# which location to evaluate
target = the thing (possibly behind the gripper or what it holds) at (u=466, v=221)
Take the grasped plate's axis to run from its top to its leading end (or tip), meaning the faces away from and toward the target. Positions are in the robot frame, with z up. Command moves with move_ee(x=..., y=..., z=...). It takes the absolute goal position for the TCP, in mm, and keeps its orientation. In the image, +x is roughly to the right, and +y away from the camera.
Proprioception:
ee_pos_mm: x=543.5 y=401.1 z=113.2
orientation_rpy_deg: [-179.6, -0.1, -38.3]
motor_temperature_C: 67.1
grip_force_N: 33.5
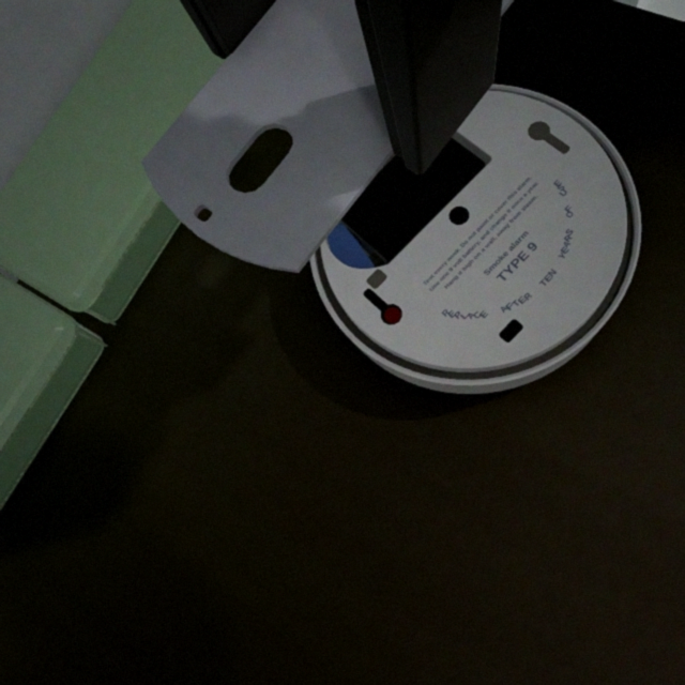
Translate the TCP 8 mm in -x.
move_ee(x=535.5, y=401.1, z=113.2)

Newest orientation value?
[-179.6, -0.1, -38.3]

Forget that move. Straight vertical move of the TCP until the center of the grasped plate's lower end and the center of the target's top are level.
move_ee(x=543.5, y=401.1, z=37.7)
